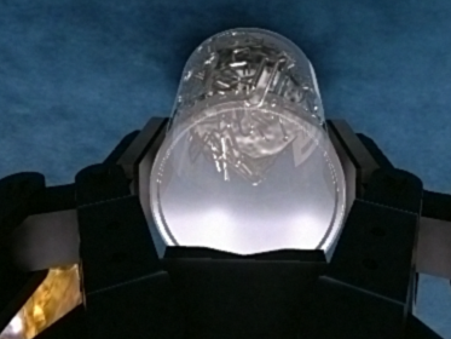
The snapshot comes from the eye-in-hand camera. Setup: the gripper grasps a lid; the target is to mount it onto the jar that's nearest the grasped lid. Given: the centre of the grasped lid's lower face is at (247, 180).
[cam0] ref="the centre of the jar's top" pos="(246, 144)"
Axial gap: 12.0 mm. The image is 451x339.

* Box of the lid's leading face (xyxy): [156, 90, 339, 267]
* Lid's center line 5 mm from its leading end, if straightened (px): (246, 193)
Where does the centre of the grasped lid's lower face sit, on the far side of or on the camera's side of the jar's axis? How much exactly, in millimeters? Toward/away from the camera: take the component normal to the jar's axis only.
Far side, 3.1 mm
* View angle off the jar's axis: 42°
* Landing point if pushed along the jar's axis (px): (247, 152)
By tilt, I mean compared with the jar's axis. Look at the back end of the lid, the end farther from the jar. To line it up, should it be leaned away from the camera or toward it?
Away
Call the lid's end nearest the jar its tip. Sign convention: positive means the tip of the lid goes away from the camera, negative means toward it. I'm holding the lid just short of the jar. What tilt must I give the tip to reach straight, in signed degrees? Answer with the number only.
-18
